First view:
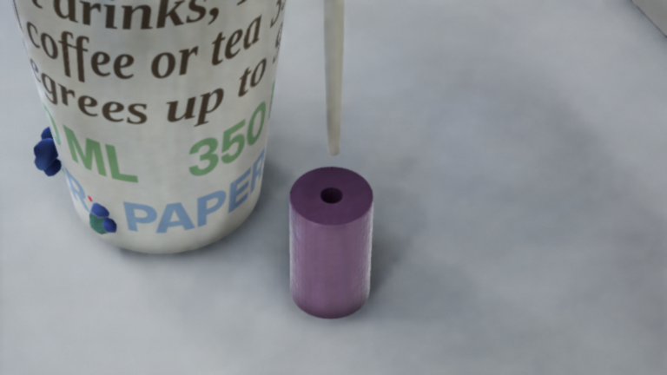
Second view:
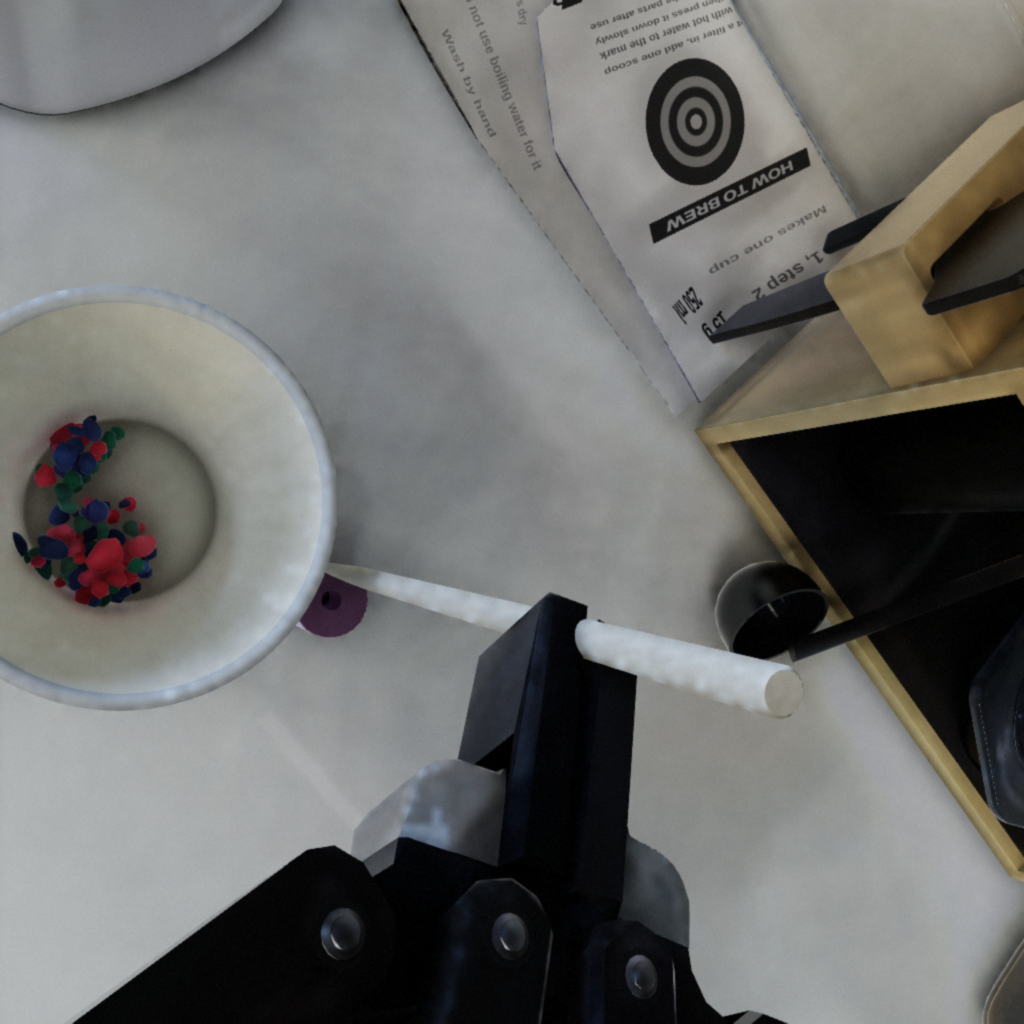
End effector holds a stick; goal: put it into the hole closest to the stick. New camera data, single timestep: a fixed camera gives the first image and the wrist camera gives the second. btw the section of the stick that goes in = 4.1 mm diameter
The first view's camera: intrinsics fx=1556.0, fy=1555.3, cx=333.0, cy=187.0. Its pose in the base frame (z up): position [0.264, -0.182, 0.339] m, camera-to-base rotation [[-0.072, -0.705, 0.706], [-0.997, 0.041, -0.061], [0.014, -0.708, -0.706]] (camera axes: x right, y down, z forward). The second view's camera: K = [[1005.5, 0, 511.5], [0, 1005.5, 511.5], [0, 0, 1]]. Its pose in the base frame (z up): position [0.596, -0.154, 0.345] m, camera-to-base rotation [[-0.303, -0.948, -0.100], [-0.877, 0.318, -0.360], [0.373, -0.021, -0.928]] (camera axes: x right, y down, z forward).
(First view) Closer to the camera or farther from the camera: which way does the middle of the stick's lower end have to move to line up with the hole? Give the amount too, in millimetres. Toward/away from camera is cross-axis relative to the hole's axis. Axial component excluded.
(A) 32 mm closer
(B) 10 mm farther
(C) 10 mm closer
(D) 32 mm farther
C
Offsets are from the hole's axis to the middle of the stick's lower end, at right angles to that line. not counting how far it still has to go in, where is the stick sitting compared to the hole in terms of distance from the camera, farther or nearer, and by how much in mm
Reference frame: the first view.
farther, 10 mm
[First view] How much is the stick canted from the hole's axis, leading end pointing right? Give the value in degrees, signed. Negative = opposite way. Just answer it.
1
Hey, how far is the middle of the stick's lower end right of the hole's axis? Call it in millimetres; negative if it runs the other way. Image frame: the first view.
0
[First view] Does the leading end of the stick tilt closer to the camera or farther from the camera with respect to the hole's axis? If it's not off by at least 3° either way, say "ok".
ok
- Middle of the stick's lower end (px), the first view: (333, 152)
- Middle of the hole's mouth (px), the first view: (331, 195)
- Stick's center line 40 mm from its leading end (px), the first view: (333, 39)
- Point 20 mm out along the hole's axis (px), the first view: (332, 141)
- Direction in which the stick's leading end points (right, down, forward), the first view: [0.00, 0.69, 0.72]
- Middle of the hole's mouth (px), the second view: (331, 600)
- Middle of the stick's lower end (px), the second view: (328, 568)
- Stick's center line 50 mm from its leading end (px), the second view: (368, 579)
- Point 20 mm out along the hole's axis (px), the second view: (346, 604)
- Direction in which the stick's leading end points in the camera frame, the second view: [-0.37, 0.00, 0.93]
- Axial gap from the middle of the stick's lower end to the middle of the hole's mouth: 6 mm
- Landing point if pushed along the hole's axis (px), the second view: (324, 567)
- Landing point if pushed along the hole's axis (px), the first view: (333, 169)
